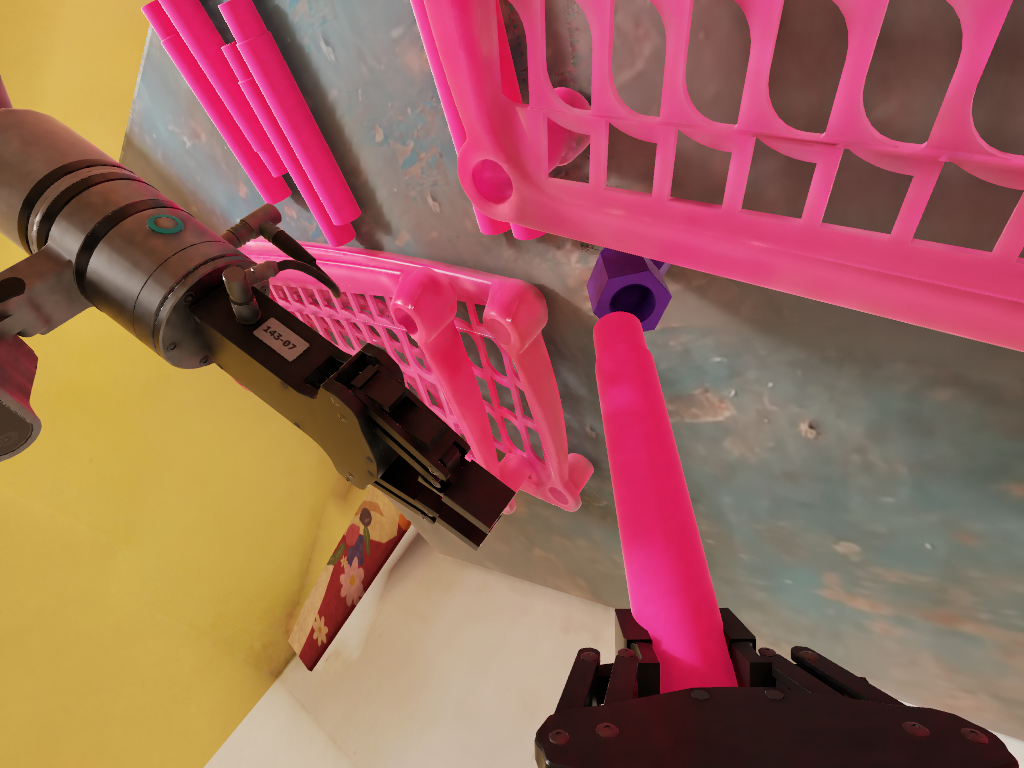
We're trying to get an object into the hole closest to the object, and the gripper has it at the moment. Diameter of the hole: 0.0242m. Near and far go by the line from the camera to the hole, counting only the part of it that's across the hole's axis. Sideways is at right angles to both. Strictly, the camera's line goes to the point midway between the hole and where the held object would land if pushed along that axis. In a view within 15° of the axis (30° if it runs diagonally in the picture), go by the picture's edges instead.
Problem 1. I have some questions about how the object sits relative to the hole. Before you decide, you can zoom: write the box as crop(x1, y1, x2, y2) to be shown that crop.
crop(440, 220, 720, 500)
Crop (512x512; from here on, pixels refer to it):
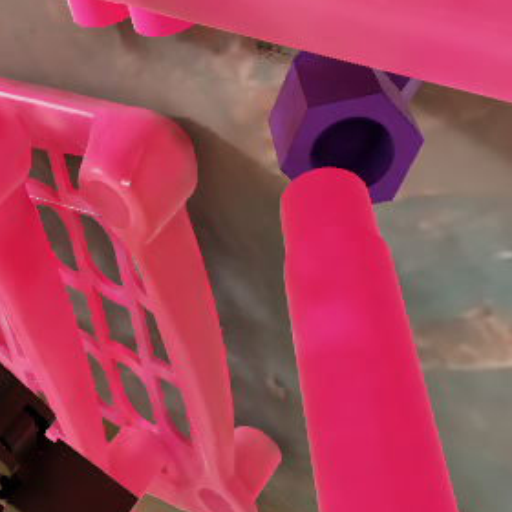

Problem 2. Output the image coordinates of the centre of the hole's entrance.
(352, 155)

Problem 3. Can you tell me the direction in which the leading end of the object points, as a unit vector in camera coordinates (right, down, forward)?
[0.00, -0.70, 0.71]

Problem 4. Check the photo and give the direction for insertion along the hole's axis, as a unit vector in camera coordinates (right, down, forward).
[-0.01, -0.59, 0.81]

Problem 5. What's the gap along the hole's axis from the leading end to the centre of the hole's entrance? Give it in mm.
33.0 mm

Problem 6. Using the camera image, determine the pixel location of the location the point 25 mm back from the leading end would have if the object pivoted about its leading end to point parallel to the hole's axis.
(339, 254)

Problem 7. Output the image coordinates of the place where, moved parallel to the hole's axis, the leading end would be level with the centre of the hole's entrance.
(305, 141)

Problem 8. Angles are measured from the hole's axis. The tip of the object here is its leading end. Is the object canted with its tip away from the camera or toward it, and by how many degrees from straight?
Tip toward the camera, 8°

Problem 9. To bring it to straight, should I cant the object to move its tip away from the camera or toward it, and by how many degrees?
Tip away from the camera, 8°

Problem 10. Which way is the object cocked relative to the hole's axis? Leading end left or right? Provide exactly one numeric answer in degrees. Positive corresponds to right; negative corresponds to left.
4

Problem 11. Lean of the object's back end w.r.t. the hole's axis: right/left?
Left

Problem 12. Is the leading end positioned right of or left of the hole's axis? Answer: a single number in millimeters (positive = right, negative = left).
-11.0

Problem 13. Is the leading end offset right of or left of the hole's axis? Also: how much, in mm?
Left, 11.0 mm

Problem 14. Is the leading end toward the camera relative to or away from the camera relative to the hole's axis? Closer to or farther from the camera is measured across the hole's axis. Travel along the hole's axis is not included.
Toward
